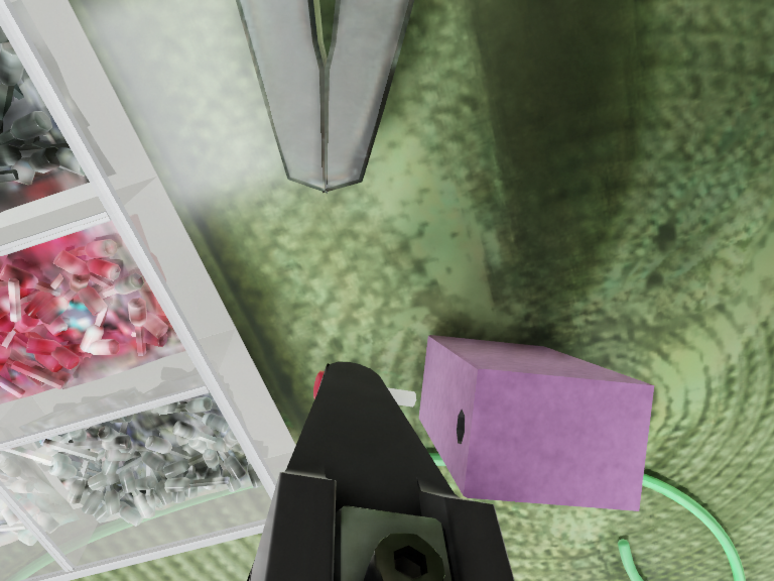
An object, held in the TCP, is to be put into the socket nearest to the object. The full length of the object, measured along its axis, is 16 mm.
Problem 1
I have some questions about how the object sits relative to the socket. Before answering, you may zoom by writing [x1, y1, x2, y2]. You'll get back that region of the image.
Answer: [250, 301, 530, 581]
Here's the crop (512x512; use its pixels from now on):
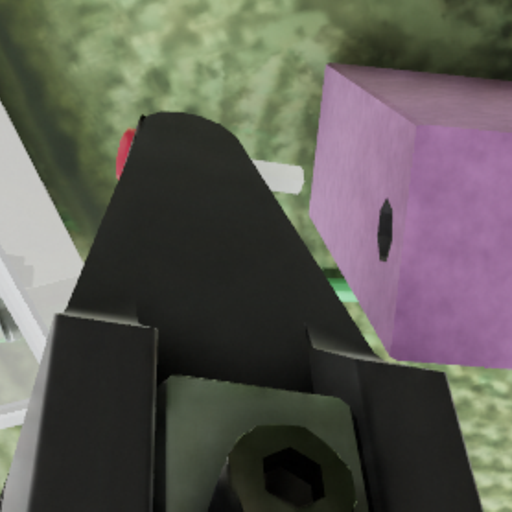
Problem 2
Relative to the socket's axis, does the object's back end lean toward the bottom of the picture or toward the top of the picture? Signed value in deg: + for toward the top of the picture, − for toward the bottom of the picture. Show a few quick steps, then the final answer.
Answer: Leading end at [300, 181]
10 mm back along its center line: [186, 165]
If it were straight, that would be at [182, 171]
The difference has a component of 5.4 px toward the top of the picture
At about 12.29 px/mm, that's 5.4 / 12.29 = 0.4 mm
Its back end leans asin(0.4 / 10) = 2° that way, so its leading end points toward the bottom of the picture
=> 2
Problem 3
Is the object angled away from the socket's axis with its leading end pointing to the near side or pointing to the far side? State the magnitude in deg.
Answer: far side, 12°
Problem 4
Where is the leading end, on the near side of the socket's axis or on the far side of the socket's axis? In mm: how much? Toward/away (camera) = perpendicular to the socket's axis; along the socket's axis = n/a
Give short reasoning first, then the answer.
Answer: Leading end at [300, 181], socket at [385, 230]
Gap along the axis ≈ 8.1 mm
Pushed straight in, it lands at [393, 190]
Its miss has a component of 6.5 px to the near side
Scale that way ≈ 2.81 px/mm
Offset = 6.5 / 2.81 = 2.3 mm
=> near side, 2.3 mm
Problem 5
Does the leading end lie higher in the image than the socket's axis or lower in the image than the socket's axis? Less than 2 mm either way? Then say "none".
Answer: higher
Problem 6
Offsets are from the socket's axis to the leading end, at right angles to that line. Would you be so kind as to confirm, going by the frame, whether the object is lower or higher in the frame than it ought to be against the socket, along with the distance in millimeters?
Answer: Higher, 3.4 mm
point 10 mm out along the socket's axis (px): [270, 220]
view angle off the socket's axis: 76°
